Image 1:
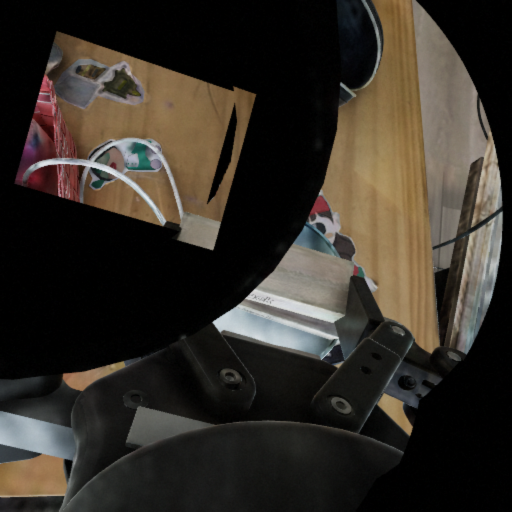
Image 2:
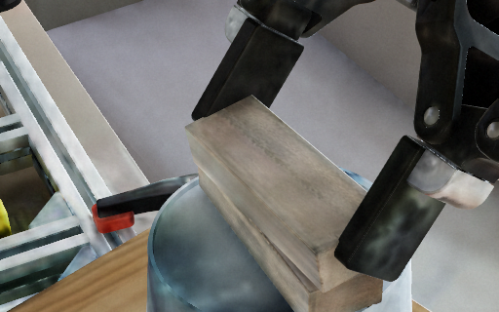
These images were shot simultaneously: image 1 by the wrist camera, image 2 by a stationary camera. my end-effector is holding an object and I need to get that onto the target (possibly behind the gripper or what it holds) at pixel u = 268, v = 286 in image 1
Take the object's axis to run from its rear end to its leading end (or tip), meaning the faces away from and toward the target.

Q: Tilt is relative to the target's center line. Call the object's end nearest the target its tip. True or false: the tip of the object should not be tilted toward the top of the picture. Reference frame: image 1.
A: False

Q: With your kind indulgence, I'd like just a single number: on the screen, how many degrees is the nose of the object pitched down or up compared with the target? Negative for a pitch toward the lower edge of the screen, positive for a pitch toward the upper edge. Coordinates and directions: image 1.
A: -7°

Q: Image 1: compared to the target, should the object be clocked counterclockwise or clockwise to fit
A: clockwise

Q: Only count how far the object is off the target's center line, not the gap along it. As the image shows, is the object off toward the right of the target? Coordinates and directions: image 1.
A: No

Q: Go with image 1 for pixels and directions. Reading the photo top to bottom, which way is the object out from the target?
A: Toward the top

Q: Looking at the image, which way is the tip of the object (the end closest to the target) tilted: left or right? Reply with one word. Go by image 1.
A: left

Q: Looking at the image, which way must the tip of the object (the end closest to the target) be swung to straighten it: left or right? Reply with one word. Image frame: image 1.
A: right

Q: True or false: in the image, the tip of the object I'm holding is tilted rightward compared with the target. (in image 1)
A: False
